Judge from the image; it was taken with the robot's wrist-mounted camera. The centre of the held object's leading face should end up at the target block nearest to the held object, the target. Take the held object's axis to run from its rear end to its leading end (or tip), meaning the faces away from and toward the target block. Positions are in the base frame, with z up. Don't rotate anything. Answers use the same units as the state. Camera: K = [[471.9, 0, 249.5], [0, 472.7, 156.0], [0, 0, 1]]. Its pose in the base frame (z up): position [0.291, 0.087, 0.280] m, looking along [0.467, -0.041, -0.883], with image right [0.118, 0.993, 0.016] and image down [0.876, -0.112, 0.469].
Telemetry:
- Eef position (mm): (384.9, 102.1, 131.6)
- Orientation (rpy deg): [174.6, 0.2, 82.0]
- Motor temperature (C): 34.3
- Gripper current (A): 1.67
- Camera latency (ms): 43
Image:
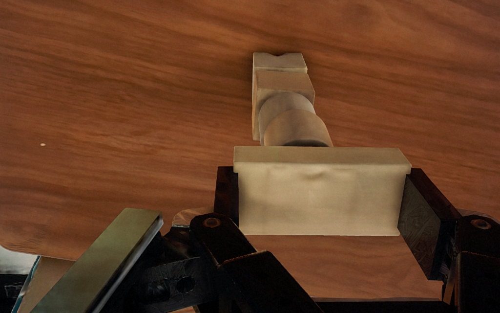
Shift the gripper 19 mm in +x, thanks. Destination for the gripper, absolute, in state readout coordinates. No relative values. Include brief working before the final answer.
Now at (384.9, 102.1, 131.6)
Move by (19.0, 0.0, 0.0)
x: 384.9 + 19.0 = 403.9
y: 102.1 + 0.0 = 102.1
z: 131.6 + 0.0 = 131.6
Final answer: (403.9, 102.1, 131.6)
